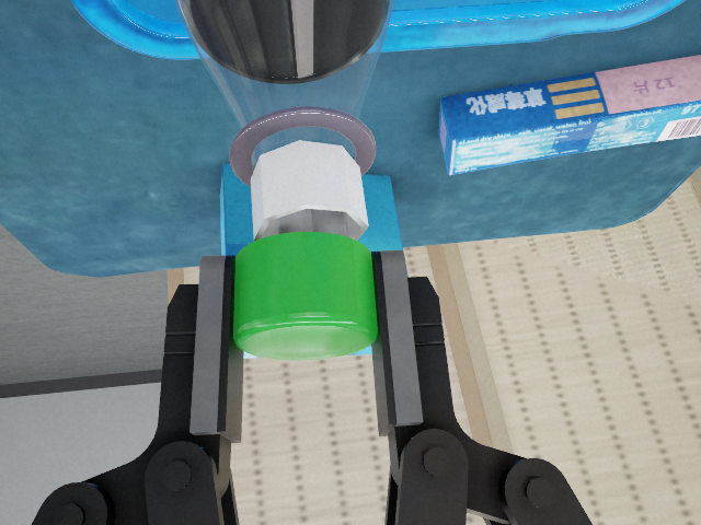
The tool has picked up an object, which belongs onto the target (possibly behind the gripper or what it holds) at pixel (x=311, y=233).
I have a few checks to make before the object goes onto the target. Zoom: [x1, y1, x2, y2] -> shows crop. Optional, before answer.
[200, 170, 410, 380]
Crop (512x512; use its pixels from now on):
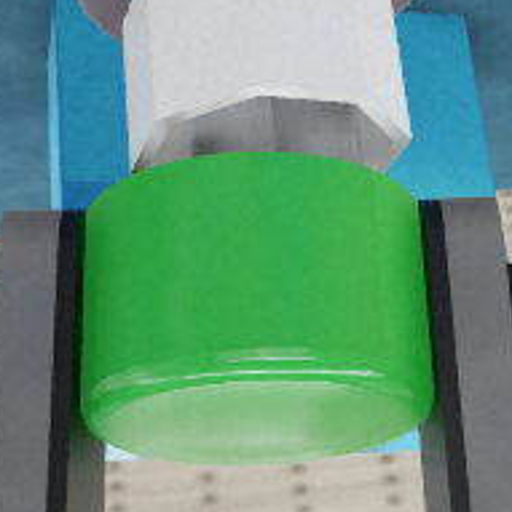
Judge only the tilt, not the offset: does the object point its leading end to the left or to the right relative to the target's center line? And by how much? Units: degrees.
right, 3 degrees
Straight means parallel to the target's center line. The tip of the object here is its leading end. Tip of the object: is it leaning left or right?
Right.
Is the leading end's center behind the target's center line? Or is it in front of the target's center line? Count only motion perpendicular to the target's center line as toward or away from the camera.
behind
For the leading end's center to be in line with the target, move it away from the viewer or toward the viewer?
toward
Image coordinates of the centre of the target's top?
[271, 156]
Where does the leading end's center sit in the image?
[254, 226]
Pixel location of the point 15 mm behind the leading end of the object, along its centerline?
[258, 382]
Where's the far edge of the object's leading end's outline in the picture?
[261, 286]
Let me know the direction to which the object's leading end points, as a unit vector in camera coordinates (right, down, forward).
[-0.06, -0.91, 0.40]
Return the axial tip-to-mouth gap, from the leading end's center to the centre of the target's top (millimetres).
4.3 mm
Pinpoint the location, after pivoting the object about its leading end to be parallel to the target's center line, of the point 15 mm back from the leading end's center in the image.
[268, 380]
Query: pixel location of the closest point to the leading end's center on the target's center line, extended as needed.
[276, 199]
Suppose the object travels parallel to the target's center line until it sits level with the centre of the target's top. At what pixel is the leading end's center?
[250, 184]
